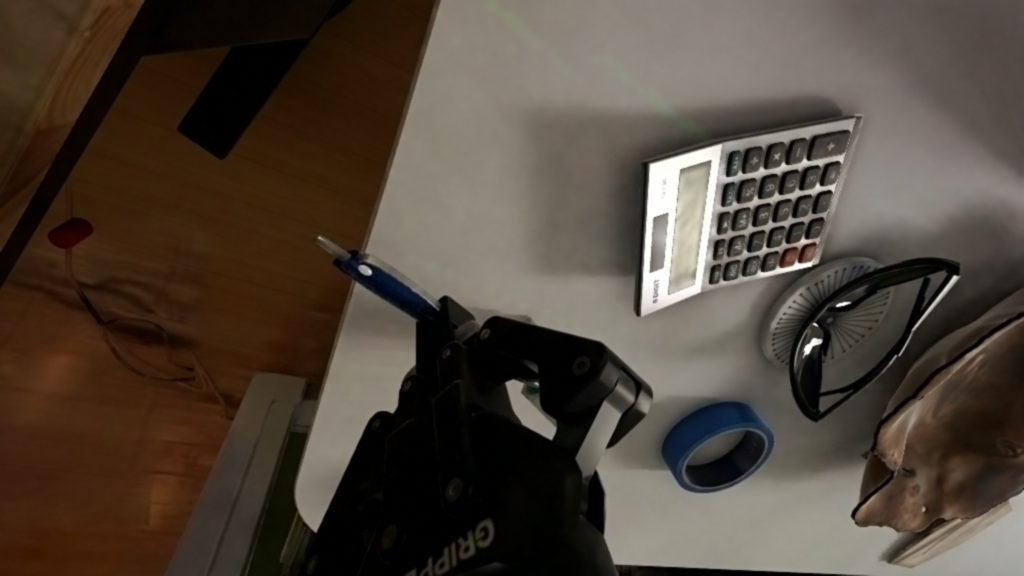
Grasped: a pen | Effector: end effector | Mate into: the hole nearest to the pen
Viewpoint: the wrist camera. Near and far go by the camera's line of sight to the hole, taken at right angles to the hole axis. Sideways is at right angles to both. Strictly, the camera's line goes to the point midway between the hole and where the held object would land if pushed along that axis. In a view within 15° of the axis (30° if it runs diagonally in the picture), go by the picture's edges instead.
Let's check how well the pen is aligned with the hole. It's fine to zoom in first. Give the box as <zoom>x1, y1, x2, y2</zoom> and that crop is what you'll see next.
<zoom>490, 340, 590, 440</zoom>
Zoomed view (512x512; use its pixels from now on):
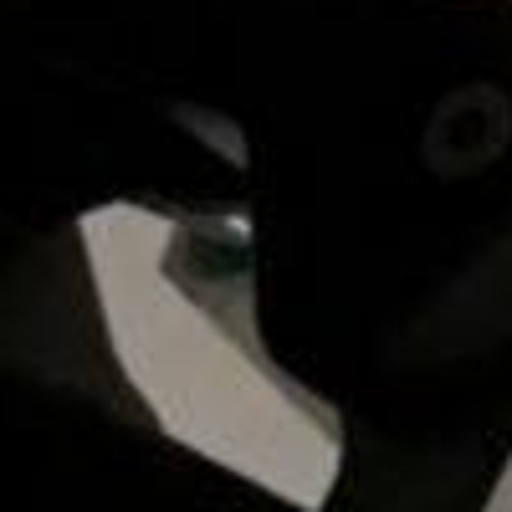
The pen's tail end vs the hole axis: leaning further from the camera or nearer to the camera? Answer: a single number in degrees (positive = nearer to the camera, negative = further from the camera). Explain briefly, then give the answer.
If it were straight, the pen would be seen about 46° from end-on
It's seen about 45° from end-on
Its tail end leans 46 - 45 = 1° nearer to the camera, so its leading end points further from the camera
Answer: 1
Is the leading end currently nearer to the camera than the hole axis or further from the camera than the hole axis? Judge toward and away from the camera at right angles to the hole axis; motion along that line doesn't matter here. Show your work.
Leading end at [253, 237], hole at [235, 227]
Gap along the axis ≈ 0.5 mm
Pushed straight in, it lands at [255, 240]
Its miss has a component of 22.5 px nearer to the camera
Scale that way ≈ 6.38 px/mm
Offset = 22.5 / 6.38 = 3.5 mm
Answer: nearer
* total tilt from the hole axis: 10°
